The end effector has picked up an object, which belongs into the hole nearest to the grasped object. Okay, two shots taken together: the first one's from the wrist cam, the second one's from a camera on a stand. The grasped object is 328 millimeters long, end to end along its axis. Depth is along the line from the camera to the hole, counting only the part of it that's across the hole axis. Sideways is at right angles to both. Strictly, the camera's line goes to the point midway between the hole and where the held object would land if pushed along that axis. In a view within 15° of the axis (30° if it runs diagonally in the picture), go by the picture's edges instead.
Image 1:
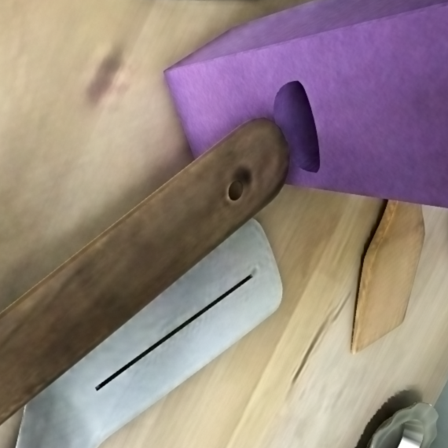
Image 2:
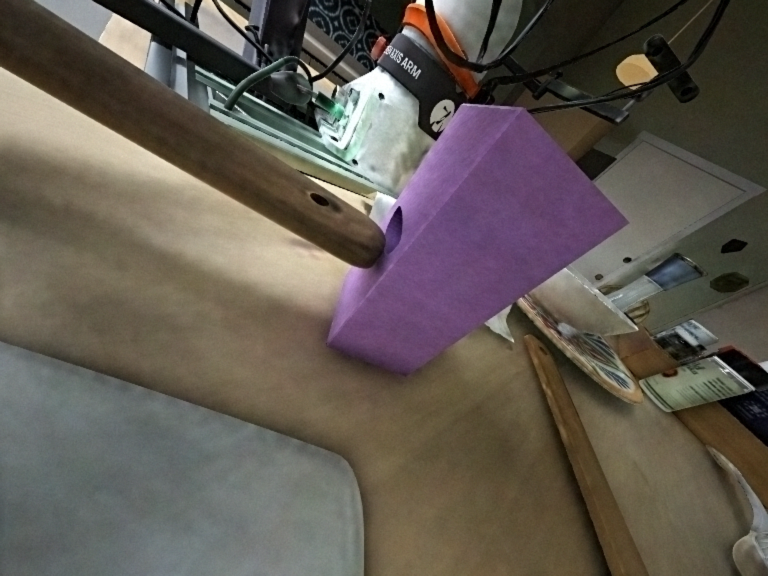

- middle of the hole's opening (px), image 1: (295, 129)
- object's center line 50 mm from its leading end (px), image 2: (225, 160)
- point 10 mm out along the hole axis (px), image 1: (272, 146)
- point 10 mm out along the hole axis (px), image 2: (368, 215)
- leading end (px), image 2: (378, 252)
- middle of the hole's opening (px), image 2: (392, 230)
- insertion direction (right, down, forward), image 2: [0.84, 0.44, 0.32]
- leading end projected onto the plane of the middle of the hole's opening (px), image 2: (380, 254)
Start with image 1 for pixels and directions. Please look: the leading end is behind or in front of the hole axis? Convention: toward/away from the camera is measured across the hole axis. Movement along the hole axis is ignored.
behind
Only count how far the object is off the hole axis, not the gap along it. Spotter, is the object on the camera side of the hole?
No
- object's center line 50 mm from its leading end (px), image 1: (159, 237)
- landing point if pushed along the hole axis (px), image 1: (275, 144)
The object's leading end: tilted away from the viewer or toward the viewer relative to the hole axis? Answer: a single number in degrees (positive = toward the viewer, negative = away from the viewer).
-1
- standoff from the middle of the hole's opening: 1 mm
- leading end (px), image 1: (273, 146)
